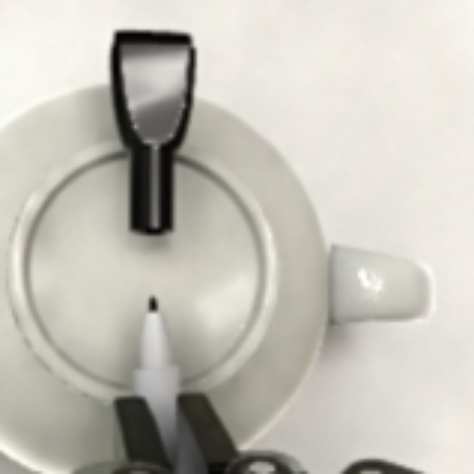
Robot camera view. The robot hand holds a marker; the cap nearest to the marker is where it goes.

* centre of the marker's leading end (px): [152, 293]
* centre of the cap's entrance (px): [151, 232]
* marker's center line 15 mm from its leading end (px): [155, 362]
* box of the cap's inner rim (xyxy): [134, 229, 168, 234]
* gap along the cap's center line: 14 mm
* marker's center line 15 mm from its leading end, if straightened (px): [151, 363]
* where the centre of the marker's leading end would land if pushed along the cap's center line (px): [152, 230]
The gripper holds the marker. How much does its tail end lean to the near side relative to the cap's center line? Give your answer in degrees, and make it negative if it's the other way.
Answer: -4
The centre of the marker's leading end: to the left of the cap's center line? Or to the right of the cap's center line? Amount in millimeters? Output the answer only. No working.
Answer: 0 mm
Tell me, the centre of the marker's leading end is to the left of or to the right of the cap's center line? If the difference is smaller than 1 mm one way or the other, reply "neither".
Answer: neither
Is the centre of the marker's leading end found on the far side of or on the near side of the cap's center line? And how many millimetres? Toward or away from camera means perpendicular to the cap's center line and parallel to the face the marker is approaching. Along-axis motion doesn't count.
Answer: Hard to tell from this view: somewhere between 14 mm to the near side and 6 mm to the far side. A closer look or another angle would help.
